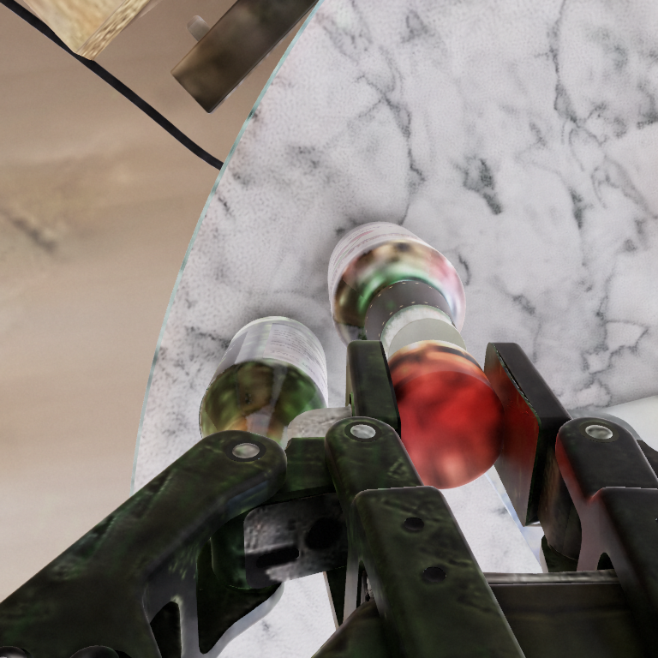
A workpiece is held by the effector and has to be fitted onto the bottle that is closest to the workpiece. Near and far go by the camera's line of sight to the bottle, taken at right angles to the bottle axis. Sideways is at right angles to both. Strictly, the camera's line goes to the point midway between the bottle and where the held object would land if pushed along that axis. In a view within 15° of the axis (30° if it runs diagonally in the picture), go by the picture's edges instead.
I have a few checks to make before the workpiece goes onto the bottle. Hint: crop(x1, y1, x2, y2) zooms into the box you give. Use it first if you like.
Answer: crop(320, 310, 540, 530)
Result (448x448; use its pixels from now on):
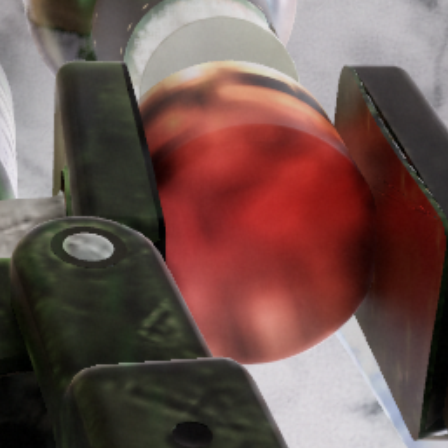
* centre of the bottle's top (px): x=219, y=96
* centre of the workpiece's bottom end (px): x=223, y=171
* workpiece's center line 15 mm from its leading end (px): x=248, y=225
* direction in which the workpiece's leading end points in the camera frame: [-0.04, -0.27, 0.96]
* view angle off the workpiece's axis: 22.4°
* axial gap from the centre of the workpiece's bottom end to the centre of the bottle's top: 39.6 mm
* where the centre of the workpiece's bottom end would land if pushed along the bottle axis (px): x=181, y=86
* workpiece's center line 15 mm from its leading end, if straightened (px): x=244, y=215

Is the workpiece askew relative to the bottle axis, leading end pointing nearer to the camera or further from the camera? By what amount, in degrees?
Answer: nearer, 4.2°

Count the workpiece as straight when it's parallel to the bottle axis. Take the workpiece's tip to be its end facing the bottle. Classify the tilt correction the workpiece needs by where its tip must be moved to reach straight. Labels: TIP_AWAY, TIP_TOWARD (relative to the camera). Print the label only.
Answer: TIP_AWAY

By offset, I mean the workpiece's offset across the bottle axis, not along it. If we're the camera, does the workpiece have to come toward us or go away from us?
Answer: away from us

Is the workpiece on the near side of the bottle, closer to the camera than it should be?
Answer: Yes
